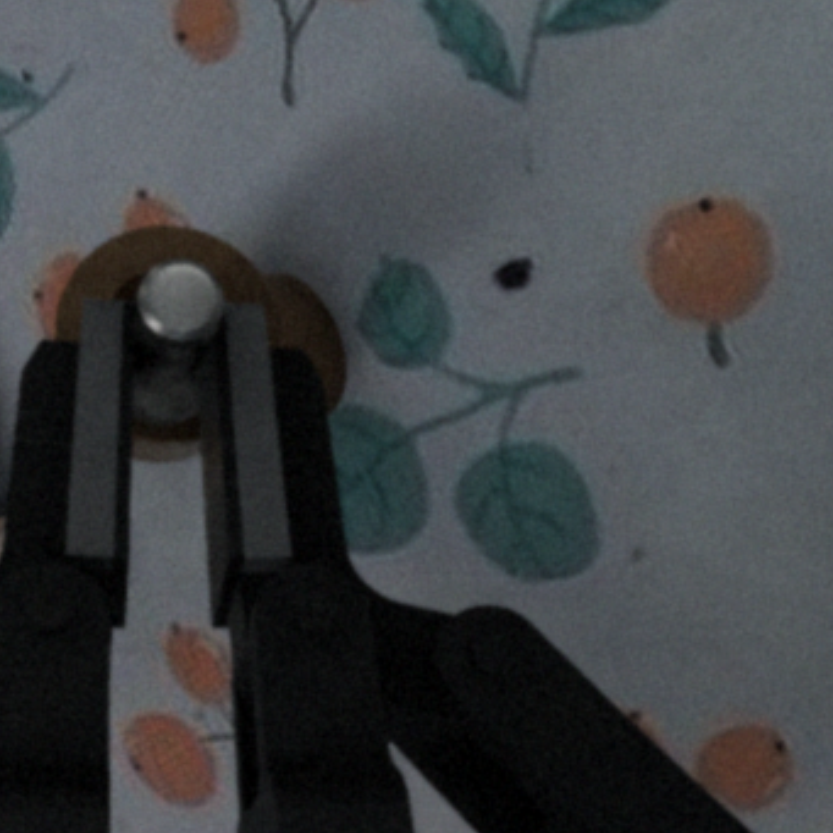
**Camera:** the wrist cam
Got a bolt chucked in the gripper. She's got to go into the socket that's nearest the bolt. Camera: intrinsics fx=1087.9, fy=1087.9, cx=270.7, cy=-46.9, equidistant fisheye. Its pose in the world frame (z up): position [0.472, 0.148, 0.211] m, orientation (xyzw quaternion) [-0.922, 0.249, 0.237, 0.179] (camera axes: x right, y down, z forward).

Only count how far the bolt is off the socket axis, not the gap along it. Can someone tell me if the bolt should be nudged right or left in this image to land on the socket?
It should be nudged right.
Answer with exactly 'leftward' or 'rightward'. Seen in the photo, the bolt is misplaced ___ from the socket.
leftward
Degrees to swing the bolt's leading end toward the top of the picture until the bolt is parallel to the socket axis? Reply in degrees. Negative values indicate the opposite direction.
0
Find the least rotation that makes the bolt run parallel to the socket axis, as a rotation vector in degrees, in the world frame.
[0, 1, 0]
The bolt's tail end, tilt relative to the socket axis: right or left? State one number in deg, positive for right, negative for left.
-1
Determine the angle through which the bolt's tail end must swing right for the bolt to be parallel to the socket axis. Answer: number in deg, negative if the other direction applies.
1
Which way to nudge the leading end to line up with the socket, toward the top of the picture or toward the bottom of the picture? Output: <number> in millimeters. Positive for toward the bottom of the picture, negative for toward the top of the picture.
-7.6
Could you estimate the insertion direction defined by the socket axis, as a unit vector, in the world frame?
[-0.70, 0.00, -0.71]
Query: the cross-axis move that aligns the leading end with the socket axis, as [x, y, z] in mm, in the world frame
[2.8, 6.6, -2.8]
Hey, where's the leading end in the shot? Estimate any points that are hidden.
(160, 375)
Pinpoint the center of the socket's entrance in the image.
(169, 330)
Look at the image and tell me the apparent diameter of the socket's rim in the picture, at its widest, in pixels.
133 px
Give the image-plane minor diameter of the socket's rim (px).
126 px
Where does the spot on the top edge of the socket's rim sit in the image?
(171, 268)
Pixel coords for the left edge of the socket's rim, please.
(102, 326)
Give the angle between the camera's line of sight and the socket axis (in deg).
13 degrees
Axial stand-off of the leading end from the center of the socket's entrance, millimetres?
Hard to tell from nearly end-on: probably 0 to 5 mm. A side view would help.
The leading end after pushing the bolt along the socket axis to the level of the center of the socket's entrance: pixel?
(160, 377)
